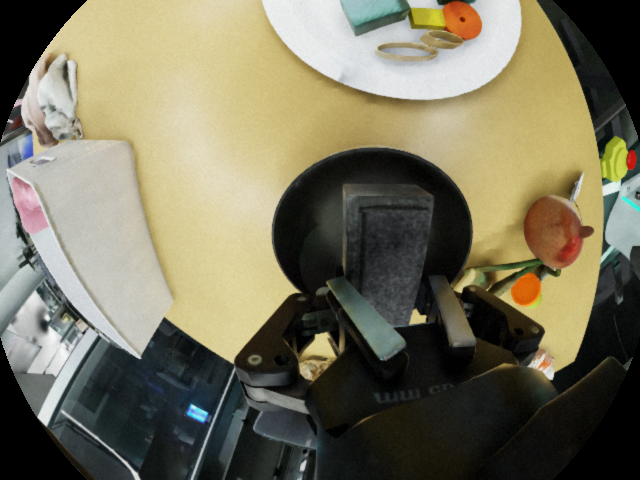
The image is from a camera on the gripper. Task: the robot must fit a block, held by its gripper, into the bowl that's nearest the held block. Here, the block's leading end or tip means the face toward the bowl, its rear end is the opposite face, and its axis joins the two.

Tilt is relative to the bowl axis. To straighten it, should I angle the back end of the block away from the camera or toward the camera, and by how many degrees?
Away from the camera, 9 degrees
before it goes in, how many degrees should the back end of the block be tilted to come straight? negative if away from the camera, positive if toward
-9°
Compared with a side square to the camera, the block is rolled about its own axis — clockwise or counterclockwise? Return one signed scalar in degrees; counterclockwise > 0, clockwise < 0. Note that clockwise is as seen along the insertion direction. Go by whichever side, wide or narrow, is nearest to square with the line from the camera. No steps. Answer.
-20
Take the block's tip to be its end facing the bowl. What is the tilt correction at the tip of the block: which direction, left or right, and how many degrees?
Right, 9°
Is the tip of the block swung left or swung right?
It's swung left.
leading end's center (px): (375, 266)
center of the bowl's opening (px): (372, 254)
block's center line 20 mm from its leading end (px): (380, 282)
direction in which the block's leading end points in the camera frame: [0.03, -0.43, 0.90]
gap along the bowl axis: 16.3 mm
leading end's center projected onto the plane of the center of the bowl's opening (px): (375, 253)
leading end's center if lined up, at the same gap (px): (372, 267)
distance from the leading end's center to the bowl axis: 2.2 mm
